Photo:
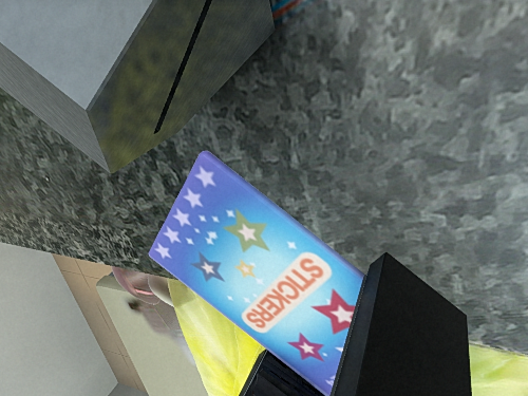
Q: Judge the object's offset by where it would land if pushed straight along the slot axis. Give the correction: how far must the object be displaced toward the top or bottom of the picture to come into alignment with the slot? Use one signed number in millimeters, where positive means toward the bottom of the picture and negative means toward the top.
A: -34.4 mm
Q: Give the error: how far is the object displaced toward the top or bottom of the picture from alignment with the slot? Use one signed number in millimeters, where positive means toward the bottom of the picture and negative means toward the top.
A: +34.4 mm
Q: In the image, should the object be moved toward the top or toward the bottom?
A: Top
